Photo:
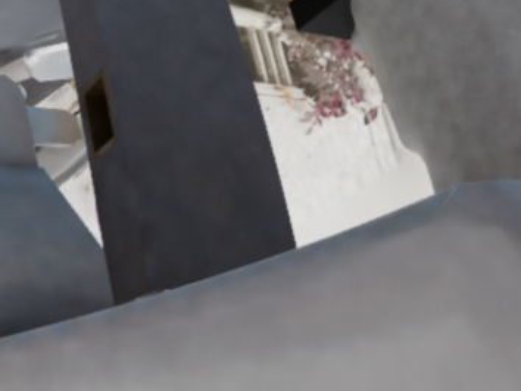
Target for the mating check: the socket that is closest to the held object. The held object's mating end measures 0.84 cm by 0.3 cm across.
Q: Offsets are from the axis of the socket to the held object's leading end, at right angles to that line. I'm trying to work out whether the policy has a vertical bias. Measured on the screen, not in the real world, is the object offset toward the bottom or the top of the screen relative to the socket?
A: Bottom

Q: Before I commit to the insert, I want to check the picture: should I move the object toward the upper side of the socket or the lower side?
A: Move it toward the upper side in the picture.

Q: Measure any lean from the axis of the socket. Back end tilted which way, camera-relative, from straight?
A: Toward the camera.

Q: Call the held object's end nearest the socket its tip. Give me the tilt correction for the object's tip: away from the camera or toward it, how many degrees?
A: Toward the camera, 10°

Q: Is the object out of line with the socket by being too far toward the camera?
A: No

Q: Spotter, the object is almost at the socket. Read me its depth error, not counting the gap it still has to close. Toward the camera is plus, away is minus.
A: -5.0 mm
